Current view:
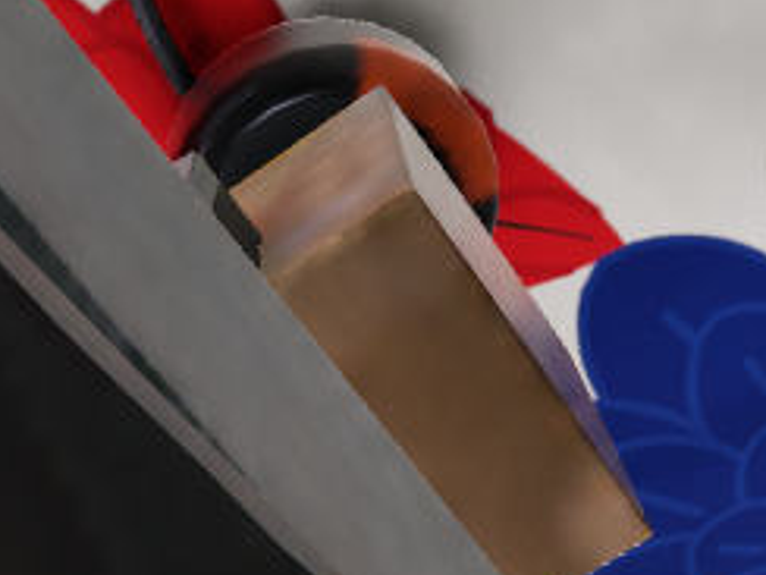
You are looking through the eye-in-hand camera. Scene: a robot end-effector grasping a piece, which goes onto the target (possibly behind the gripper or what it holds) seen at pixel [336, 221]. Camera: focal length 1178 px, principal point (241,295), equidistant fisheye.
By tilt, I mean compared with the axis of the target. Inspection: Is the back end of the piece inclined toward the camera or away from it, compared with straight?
The back end is inclined 9° toward the camera.
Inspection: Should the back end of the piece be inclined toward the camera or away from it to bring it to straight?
The back end should be inclined 9° away from the camera.
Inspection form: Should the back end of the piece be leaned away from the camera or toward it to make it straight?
The back end should be leaned 9° away from the camera.
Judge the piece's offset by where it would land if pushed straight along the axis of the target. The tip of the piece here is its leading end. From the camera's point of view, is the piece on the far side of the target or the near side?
The far side
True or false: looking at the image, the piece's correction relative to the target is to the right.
True
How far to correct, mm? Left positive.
-4.6 mm
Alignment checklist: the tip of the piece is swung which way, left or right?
right
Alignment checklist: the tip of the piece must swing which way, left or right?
left
